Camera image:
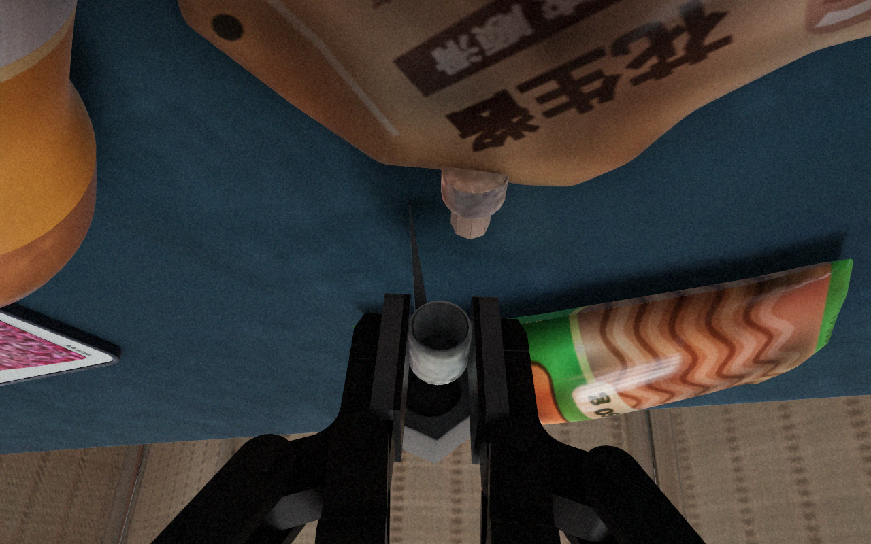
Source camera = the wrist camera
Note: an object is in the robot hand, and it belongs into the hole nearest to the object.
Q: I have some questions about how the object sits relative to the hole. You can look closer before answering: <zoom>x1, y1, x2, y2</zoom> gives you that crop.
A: <zoom>350, 280, 530, 460</zoom>
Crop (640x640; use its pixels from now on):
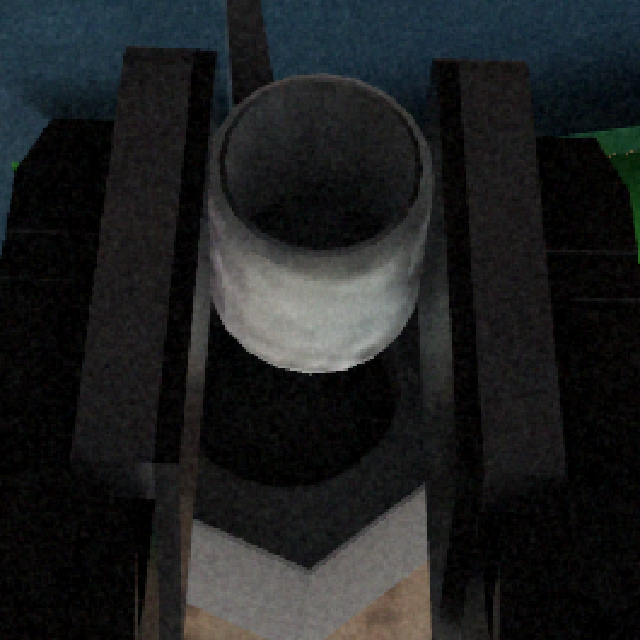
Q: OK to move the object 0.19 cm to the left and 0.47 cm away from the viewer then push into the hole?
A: Not yet. That move goes the wrong way. Swing the object's rear end 5 degrees toward the viewer, pivoting on its leading end. Move the object 0.19 cm to the left and 0.47 cm toward the viewer. Then slide it straight in.
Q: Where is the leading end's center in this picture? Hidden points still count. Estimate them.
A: (313, 282)
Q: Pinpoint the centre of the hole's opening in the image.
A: (286, 370)
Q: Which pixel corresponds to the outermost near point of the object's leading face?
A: (310, 380)
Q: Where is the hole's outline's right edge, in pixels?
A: (403, 375)
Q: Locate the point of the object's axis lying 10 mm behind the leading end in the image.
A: (317, 223)
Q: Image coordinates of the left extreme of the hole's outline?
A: (168, 365)
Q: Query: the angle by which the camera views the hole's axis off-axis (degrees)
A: 18 degrees
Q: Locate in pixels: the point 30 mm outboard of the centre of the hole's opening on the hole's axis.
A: (289, 231)
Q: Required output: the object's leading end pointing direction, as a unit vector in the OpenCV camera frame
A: [-0.02, 0.56, 0.83]
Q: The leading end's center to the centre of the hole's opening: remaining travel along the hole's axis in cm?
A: 0.76 cm
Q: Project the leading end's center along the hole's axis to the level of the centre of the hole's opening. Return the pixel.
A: (312, 315)
